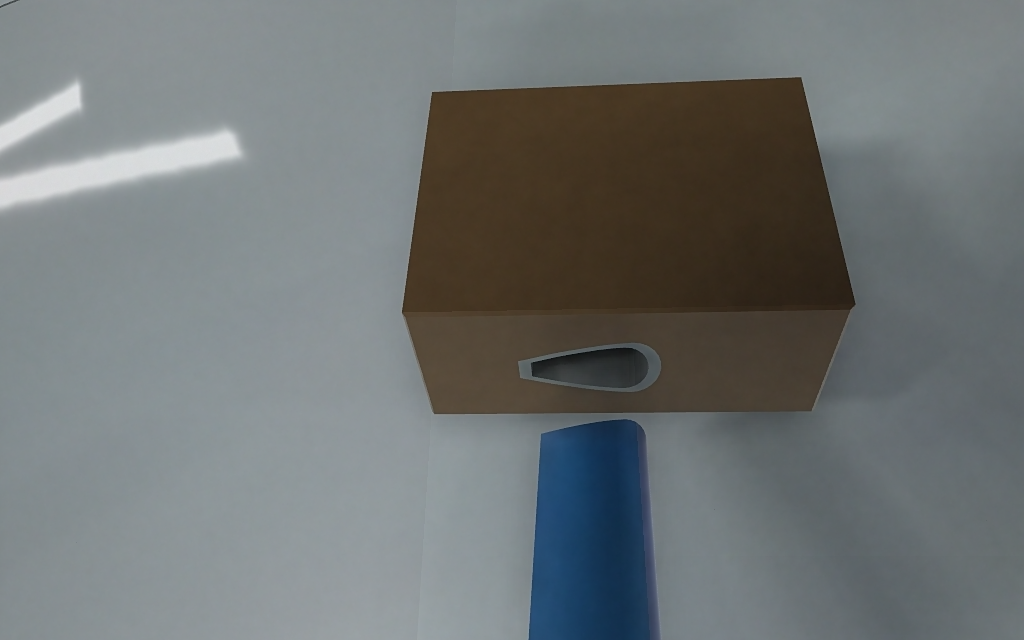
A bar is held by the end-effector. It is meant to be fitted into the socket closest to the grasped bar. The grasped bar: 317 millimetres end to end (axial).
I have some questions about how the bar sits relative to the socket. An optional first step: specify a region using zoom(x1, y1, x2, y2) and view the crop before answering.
zoom(310, 120, 830, 640)
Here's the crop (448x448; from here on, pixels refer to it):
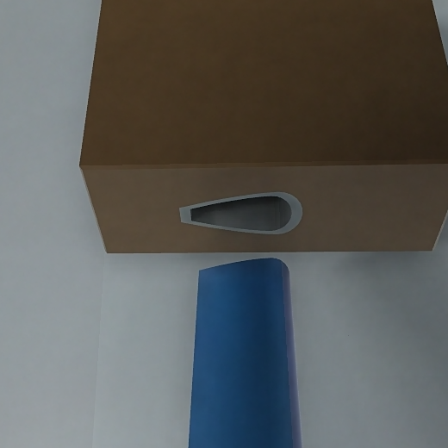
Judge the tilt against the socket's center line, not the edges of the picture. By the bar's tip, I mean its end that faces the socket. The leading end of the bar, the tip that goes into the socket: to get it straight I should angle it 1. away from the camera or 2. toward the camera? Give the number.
2
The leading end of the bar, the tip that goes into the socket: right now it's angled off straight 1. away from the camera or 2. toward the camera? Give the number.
1
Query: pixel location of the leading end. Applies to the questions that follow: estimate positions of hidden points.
(244, 276)
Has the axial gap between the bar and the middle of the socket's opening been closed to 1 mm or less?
No
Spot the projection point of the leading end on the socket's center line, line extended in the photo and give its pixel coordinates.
(241, 271)
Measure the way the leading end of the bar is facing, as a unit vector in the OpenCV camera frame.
[0.07, -0.60, 0.80]
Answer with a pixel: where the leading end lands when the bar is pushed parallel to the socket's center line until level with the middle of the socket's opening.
(243, 220)
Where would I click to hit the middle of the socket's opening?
(240, 214)
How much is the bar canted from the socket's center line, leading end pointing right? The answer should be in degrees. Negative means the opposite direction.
0.5
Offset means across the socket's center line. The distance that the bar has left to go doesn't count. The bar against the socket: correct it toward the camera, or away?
toward the camera
